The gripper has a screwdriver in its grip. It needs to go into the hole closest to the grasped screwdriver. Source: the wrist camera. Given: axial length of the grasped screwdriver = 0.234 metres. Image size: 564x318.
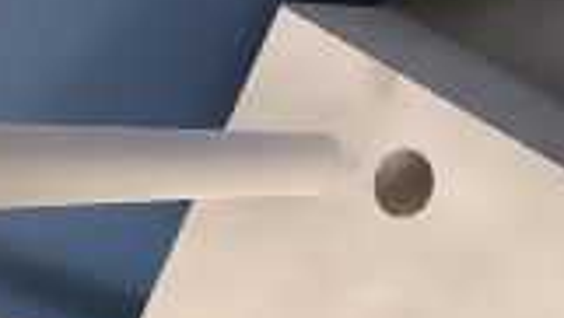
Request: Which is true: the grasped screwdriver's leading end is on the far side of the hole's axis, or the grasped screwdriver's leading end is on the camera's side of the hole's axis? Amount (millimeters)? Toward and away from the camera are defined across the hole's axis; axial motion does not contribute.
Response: 1.8 mm to the far side
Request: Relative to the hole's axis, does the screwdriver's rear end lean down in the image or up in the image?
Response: Up
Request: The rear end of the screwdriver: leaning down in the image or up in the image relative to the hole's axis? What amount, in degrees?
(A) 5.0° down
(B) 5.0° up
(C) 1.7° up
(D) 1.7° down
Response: C
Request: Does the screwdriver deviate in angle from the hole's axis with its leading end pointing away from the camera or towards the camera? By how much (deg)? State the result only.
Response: 6.4° away
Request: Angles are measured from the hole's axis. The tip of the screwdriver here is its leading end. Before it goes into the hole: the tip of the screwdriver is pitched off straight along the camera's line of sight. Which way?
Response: Away from the lens
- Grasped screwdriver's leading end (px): (353, 162)
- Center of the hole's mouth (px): (403, 183)
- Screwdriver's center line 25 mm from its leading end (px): (250, 162)
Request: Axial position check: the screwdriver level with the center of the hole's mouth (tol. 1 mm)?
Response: No
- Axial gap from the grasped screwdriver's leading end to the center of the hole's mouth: 6.8 mm
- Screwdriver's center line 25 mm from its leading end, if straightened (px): (224, 173)
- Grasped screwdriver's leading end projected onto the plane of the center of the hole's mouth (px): (384, 160)
